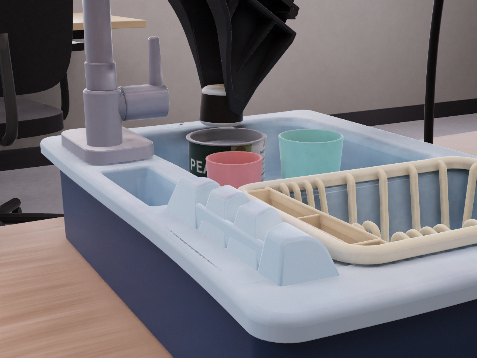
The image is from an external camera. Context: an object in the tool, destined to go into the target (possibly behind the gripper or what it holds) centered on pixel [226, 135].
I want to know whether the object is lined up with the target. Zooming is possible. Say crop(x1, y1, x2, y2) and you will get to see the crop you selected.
crop(150, 40, 320, 210)
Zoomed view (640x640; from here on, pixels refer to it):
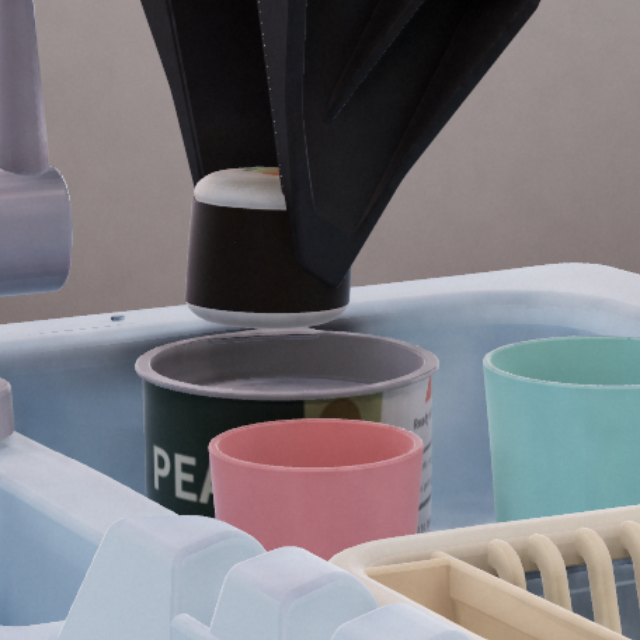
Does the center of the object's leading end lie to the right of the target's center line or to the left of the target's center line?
Left
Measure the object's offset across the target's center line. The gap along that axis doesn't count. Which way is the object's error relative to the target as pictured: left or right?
Left
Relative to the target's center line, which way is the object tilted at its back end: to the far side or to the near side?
Far side
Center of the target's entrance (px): (287, 361)
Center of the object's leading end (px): (265, 322)
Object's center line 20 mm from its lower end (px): (269, 231)
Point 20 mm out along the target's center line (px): (286, 271)
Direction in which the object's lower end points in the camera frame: [-0.05, 0.97, 0.22]
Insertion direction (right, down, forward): [0.01, 0.96, 0.27]
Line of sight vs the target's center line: 78 degrees
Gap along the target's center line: 9 mm
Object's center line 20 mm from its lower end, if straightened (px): (264, 231)
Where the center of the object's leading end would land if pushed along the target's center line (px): (266, 362)
